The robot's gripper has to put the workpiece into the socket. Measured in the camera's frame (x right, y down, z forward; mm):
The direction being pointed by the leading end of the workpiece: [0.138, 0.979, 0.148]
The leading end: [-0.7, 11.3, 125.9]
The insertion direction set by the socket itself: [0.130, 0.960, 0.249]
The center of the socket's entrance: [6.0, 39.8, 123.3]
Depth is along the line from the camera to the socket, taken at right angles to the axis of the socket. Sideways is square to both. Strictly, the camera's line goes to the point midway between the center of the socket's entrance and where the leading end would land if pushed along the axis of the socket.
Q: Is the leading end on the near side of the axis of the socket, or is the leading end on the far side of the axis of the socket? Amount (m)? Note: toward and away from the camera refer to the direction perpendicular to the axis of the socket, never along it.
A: far side, 0.0098 m

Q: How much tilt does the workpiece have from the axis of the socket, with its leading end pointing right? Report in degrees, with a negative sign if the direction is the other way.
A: 0

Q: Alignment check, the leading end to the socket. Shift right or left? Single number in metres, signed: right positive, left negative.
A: 0.0028

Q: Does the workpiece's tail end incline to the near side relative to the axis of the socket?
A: no
